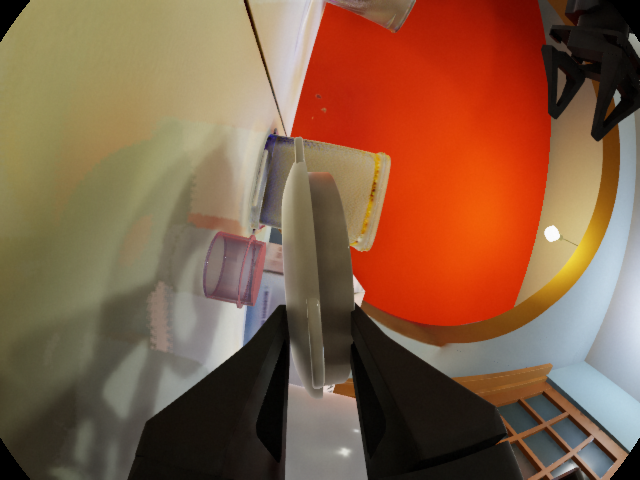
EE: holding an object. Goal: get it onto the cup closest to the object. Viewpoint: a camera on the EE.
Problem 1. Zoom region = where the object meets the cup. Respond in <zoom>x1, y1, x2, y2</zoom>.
<zoom>120, 110, 430, 420</zoom>
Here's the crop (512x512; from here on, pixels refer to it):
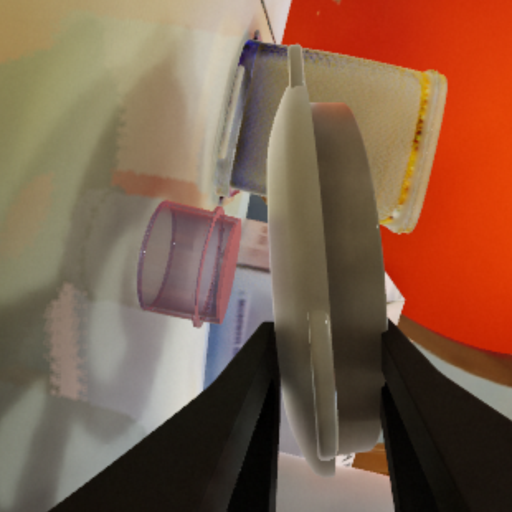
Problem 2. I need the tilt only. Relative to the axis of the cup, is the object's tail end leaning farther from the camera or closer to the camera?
Closer
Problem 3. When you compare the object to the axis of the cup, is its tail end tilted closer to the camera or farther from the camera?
Closer
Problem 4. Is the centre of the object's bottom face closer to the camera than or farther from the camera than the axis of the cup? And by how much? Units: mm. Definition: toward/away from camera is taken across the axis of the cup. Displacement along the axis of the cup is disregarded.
Hard to tell from this view: somewhere between 12 mm closer and 15 mm farther. A closer look or another angle would help.
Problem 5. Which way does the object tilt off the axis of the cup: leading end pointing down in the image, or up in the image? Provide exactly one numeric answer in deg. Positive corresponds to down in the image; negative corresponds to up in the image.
+14
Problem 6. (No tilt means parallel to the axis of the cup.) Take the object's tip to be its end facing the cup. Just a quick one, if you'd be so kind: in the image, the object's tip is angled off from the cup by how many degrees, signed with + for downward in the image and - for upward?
+14°
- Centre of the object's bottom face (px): [278, 282]
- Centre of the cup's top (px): [230, 271]
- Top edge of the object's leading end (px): [270, 138]
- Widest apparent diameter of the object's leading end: 306 px
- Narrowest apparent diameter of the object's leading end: 13 px
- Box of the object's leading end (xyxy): [265, 129, 290, 434]
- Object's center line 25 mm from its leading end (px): [346, 277]
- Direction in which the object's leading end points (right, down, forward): [-0.99, 0.06, -0.09]
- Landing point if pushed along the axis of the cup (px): [229, 272]
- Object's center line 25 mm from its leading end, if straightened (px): [345, 294]
